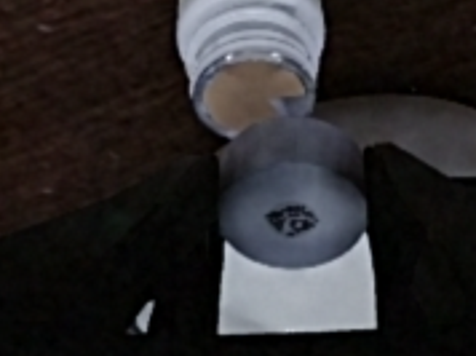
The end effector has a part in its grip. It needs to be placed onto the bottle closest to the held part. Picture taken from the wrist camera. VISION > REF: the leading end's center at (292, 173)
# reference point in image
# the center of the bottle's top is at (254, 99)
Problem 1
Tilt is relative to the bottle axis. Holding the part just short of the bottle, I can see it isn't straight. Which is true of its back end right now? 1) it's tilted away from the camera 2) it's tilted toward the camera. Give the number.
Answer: 2
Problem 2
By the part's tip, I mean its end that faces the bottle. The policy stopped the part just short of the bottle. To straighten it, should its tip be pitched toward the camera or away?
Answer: Its tip should be pitched toward the camera.
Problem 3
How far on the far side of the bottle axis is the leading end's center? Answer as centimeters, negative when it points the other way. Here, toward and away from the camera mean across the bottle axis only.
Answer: +0.58
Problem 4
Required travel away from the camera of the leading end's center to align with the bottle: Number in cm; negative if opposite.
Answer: -0.58
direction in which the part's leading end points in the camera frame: [0.02, -0.50, 0.87]
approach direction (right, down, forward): [-0.05, -0.59, 0.80]
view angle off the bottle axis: 43 degrees
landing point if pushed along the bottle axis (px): (287, 120)
